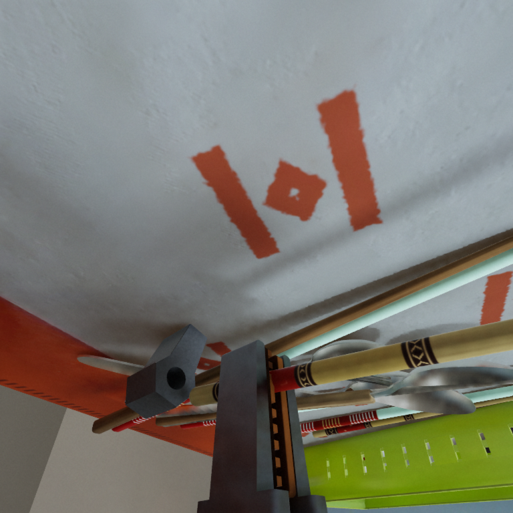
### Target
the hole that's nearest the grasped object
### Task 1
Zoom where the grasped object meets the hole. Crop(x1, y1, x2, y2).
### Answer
crop(130, 340, 250, 460)
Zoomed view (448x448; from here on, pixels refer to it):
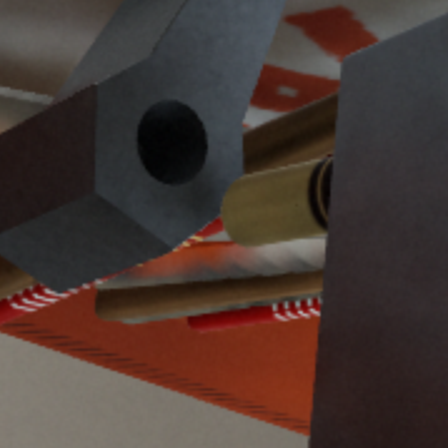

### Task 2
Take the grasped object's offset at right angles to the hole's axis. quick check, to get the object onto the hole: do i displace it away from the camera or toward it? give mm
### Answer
toward the camera, 2 mm

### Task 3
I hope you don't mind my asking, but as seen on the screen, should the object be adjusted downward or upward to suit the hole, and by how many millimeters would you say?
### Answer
Upward, 9 mm

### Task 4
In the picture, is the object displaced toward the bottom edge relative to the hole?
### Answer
Yes

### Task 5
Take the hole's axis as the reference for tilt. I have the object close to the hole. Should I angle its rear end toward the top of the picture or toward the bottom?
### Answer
Top

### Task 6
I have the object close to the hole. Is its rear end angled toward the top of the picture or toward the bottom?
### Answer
Bottom

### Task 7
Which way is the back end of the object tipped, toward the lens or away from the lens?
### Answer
Away from the lens

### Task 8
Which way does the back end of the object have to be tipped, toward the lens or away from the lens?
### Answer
Toward the lens
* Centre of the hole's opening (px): (172, 142)
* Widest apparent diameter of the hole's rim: 86 px
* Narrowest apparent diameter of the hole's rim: 70 px
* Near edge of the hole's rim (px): (138, 154)
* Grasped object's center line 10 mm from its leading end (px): (314, 198)
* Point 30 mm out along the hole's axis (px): (369, 52)
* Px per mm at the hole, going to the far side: 8.4
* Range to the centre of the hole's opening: 13.4 cm
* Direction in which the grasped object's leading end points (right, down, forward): [-0.78, 0.36, 0.52]
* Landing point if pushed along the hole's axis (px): (215, 222)
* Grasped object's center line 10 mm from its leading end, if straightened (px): (307, 187)
